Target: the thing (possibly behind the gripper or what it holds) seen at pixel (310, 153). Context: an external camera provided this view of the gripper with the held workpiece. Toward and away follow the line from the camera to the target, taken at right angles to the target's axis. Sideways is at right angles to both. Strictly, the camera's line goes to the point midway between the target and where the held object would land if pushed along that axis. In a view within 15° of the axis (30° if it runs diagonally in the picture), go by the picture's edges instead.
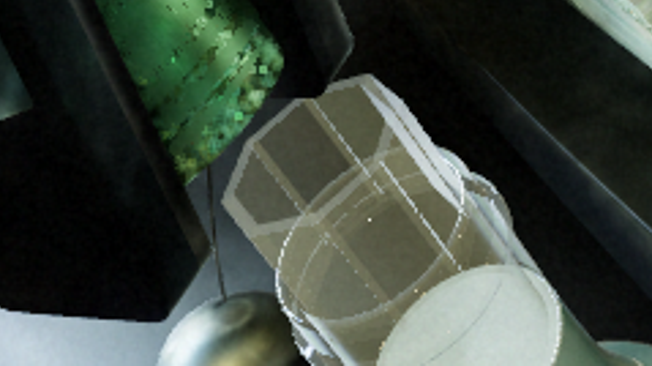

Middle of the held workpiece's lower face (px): (184,136)
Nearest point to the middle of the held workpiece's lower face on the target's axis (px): (262,89)
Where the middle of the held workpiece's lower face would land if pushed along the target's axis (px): (235,199)
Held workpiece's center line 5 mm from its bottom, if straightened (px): (155,100)
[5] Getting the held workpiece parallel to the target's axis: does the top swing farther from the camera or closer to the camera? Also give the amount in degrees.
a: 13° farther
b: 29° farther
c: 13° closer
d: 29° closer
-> c
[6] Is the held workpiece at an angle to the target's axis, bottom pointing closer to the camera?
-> Yes
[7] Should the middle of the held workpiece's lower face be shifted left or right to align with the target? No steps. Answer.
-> Right
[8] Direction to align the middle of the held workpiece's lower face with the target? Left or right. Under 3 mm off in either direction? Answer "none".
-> Right
